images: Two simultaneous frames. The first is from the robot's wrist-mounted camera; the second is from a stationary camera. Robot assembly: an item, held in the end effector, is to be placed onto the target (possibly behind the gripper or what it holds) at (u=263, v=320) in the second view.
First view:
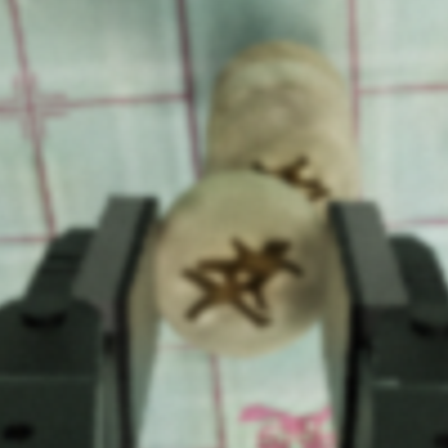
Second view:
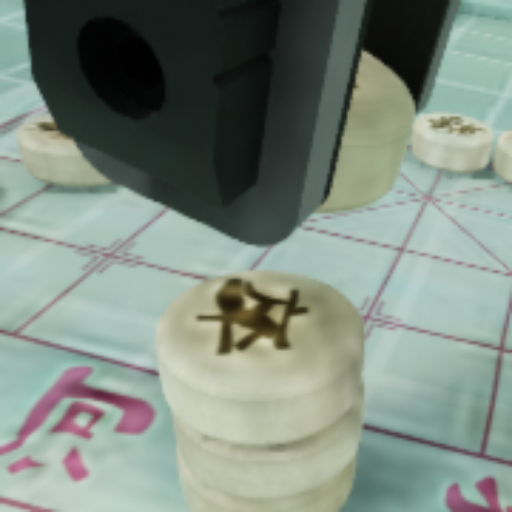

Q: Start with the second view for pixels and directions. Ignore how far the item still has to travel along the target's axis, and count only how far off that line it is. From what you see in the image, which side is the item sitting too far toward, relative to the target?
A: The right

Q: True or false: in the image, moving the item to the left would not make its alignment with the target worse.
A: True

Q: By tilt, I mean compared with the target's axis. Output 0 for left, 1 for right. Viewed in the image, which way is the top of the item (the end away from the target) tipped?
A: 1

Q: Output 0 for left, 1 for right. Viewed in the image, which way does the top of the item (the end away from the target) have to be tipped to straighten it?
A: 0

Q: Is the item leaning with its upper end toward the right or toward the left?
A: Its upper end is leaning toward the right.

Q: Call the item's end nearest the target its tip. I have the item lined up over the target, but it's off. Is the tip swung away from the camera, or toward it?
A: Away from the camera.

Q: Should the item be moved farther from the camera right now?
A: No
